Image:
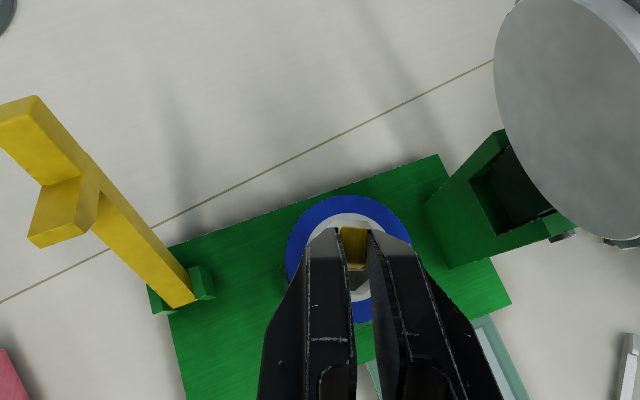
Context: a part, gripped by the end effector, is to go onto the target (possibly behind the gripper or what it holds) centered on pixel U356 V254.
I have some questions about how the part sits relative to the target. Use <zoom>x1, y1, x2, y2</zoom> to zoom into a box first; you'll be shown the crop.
<zoom>300, 210, 400, 310</zoom>
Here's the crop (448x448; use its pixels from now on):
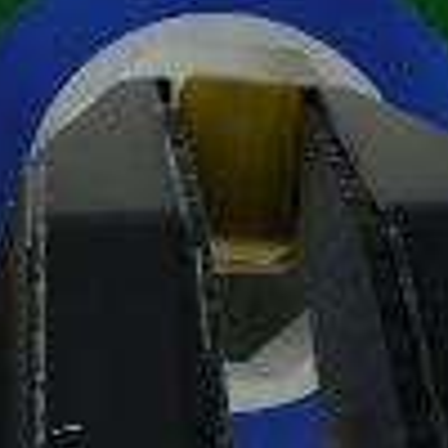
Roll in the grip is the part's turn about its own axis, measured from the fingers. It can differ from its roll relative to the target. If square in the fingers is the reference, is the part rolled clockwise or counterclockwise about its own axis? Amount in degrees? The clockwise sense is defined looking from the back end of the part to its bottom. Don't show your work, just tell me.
clockwise, 7°
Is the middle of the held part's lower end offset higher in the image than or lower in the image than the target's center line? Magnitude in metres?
lower, 0.0032 m
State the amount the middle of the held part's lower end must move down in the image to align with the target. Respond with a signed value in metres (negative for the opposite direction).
-0.0032
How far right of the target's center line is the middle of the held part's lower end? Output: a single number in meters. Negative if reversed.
-0.0047
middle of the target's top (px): (255, 200)
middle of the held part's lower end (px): (230, 178)
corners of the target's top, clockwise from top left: (207, 136), (300, 137), (304, 265), (209, 265)
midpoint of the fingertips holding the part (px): (232, 119)
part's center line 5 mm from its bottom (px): (235, 165)
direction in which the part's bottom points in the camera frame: [0.01, 0.30, 0.95]
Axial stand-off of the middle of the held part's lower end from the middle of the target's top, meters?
Can't tell exactly when looking along the axis: probably 0.0200 to 0.0350 m. A look from the side would settle it.
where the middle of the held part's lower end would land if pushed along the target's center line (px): (201, 237)
